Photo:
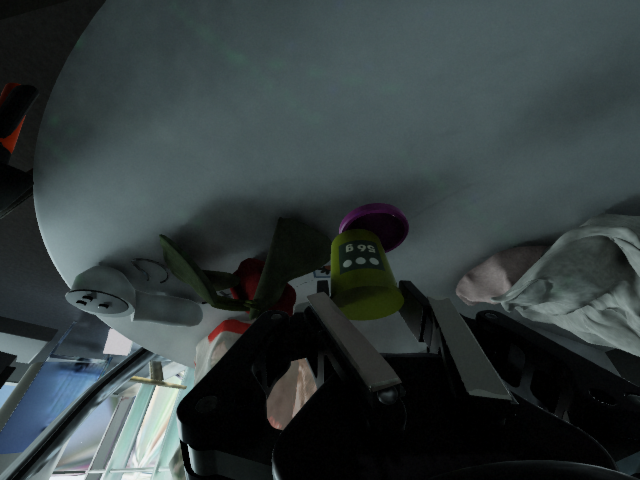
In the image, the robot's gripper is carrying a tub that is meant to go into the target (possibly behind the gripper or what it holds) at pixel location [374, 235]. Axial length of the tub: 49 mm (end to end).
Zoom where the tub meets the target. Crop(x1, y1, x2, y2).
crop(290, 170, 470, 350)
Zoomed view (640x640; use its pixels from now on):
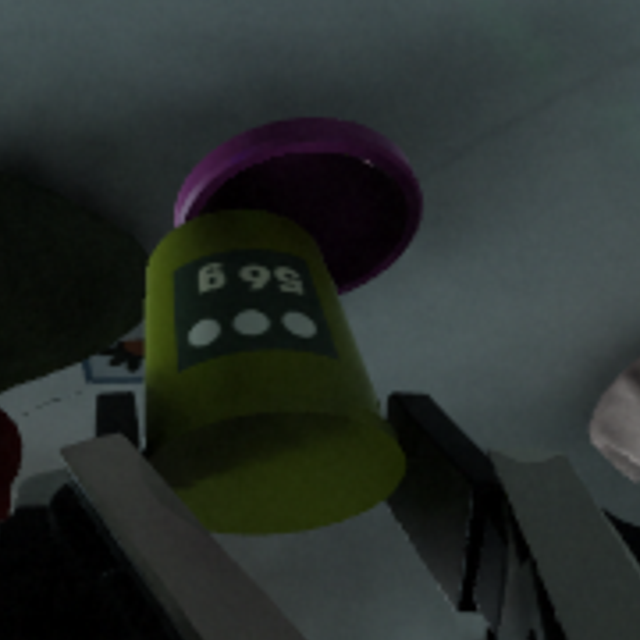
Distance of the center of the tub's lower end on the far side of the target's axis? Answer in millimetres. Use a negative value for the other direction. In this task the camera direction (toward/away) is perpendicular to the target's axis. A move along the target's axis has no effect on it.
7.0
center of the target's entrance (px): (299, 231)
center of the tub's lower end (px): (232, 266)
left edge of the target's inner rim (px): (196, 248)
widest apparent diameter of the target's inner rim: 210 px
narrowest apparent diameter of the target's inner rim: 139 px
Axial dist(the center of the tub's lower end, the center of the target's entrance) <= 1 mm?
yes
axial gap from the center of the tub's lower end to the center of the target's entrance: 0.6 mm
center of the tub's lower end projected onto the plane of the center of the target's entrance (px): (232, 264)
